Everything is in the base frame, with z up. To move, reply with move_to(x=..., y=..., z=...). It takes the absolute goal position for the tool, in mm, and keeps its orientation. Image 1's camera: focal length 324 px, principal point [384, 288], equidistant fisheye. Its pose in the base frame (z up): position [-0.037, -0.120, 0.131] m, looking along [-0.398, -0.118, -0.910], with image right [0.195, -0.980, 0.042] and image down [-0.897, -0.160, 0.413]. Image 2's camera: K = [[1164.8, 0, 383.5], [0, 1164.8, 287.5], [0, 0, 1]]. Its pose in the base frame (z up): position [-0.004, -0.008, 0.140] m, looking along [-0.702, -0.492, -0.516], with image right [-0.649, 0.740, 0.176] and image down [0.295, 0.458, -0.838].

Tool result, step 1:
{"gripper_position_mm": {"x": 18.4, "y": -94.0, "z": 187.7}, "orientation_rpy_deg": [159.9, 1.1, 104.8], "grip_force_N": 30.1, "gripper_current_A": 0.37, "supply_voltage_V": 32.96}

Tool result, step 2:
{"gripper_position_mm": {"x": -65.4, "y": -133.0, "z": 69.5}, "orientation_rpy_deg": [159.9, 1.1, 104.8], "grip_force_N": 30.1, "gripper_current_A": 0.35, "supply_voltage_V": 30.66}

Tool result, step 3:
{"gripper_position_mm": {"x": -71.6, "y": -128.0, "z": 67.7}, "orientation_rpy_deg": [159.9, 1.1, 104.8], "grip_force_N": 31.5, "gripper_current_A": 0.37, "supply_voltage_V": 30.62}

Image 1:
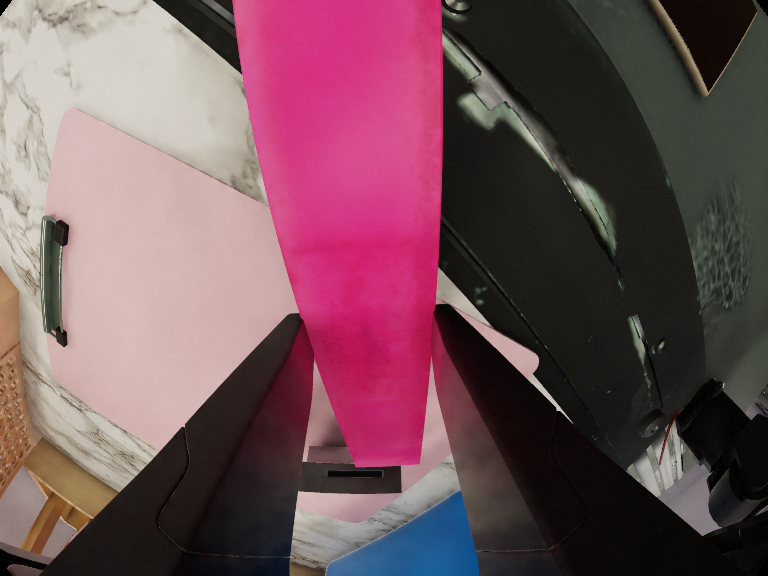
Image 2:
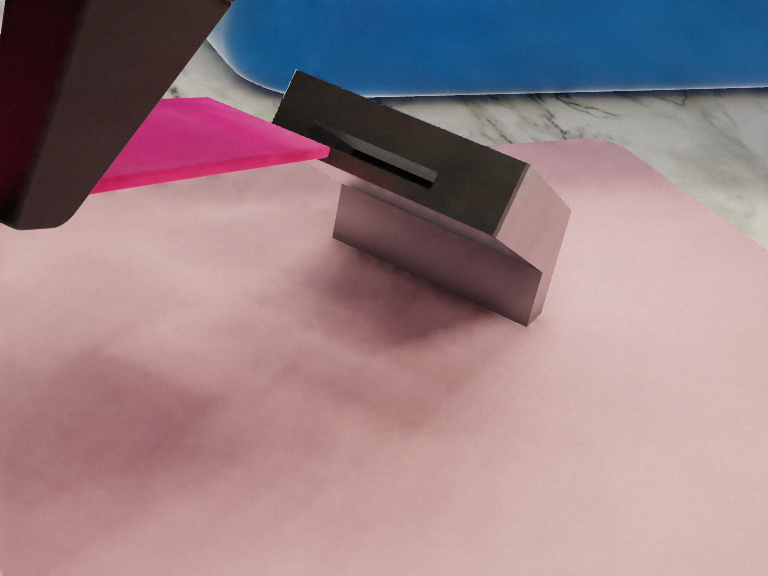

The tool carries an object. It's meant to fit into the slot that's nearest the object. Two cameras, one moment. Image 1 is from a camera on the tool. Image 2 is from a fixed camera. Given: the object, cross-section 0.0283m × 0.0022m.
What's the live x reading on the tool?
-71.6
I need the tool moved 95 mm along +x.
move_to(x=23.4, y=-128.0, z=67.7)
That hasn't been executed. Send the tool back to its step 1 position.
move_to(x=18.4, y=-94.0, z=187.7)
